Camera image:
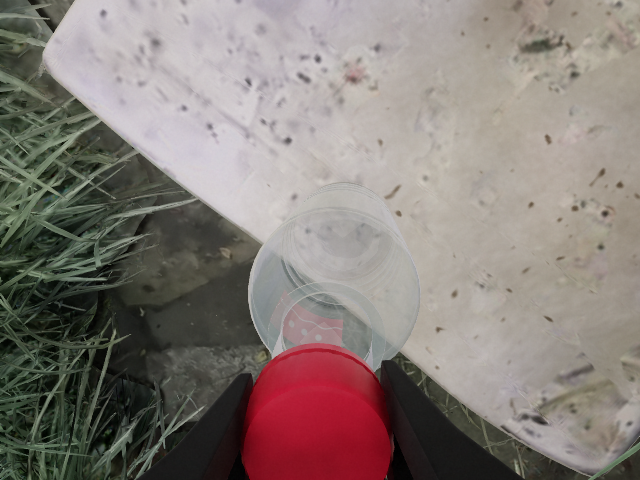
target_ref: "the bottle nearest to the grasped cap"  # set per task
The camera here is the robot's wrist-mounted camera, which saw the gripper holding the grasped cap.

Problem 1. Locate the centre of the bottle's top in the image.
[321, 366]

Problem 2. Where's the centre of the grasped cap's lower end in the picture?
[317, 405]

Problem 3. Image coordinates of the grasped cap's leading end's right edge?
[383, 414]

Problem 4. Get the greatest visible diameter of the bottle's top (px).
102

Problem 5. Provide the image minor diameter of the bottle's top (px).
93

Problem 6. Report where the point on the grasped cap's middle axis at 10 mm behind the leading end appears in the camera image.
[317, 430]

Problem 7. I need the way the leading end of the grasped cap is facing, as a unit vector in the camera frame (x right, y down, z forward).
[0.00, -0.19, 0.98]

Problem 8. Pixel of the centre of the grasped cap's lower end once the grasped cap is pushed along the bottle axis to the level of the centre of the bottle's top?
[319, 394]

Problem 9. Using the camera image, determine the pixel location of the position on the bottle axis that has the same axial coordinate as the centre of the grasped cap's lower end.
[320, 376]

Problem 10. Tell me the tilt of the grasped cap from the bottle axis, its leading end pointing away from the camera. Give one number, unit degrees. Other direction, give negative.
1

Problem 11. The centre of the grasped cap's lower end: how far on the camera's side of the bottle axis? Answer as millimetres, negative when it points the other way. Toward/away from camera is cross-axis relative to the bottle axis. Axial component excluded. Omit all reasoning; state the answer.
-7.6

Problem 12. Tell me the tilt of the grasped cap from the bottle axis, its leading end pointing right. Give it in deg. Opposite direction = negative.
-5

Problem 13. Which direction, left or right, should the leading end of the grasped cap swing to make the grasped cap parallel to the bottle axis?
Right
